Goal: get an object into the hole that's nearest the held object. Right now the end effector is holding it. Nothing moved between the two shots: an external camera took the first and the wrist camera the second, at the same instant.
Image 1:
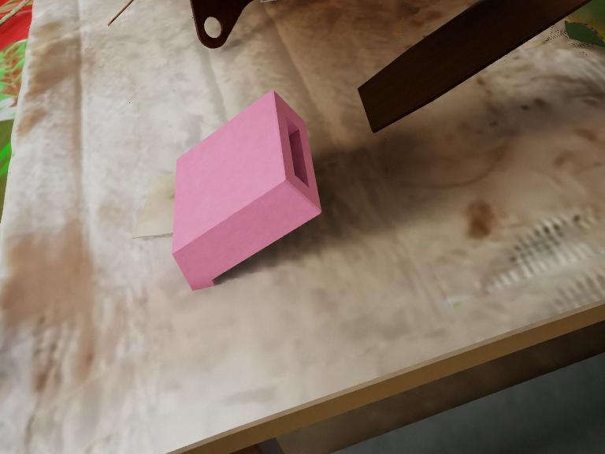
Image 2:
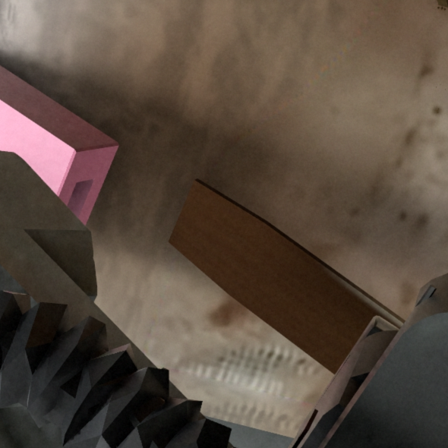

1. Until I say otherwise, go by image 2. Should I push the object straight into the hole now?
No. Tilt the object's tail end 3° toward the top of the picture, pivoting on its leading end. Roll it 10° clockwise, as seen from its tail end. Move the object 19.5 mm toward the bottom of the picture and 4.4 mm nearer to the camera. Then push it straight in.
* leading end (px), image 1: [365, 110]
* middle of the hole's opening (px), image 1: [296, 150]
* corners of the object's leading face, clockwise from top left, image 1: [357, 88], [359, 90], [374, 133], [371, 131]
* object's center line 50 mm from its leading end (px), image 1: [511, 13]
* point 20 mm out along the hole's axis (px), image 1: [352, 113]
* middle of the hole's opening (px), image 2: [65, 230]
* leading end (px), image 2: [182, 210]
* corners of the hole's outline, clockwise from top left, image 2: [76, 182], [94, 178], [54, 274], [36, 281]
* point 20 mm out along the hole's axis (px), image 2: [130, 276]
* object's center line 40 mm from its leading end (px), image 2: [315, 309]
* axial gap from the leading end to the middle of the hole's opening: 19.6 mm
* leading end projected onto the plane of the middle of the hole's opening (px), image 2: [119, 168]
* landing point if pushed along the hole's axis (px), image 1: [315, 143]
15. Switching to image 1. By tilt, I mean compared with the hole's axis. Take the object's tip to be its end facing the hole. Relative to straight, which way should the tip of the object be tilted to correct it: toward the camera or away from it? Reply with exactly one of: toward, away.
toward
